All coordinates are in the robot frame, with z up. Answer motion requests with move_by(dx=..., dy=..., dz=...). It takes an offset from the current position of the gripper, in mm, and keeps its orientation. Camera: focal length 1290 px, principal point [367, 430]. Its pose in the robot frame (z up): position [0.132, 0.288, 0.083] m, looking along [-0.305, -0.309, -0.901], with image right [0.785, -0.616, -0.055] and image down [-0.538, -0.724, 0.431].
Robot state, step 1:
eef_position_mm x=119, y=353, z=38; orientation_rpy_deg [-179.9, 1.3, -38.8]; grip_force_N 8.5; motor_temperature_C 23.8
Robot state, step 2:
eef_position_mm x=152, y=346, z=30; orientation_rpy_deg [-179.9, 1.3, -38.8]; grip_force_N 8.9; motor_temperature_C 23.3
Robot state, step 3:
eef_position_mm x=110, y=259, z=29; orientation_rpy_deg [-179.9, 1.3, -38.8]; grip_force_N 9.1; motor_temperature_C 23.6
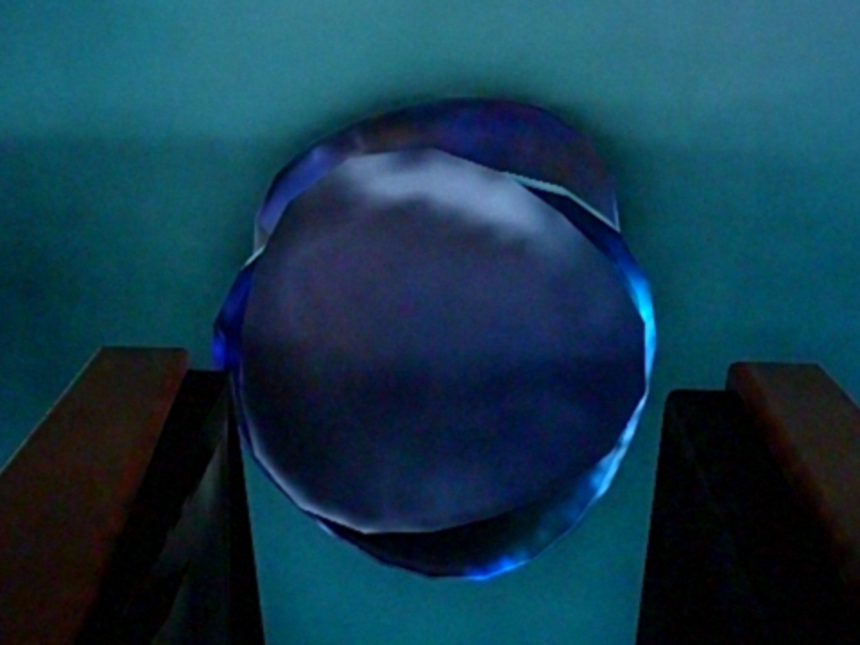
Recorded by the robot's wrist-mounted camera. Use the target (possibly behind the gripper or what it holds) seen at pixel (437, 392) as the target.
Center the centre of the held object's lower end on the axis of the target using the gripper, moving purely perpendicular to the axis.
move_by(dx=-2, dy=-3, dz=0)
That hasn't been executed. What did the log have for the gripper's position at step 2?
x=152, y=346, z=30
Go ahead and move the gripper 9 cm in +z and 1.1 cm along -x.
move_by(dx=-11, dy=0, dz=90)
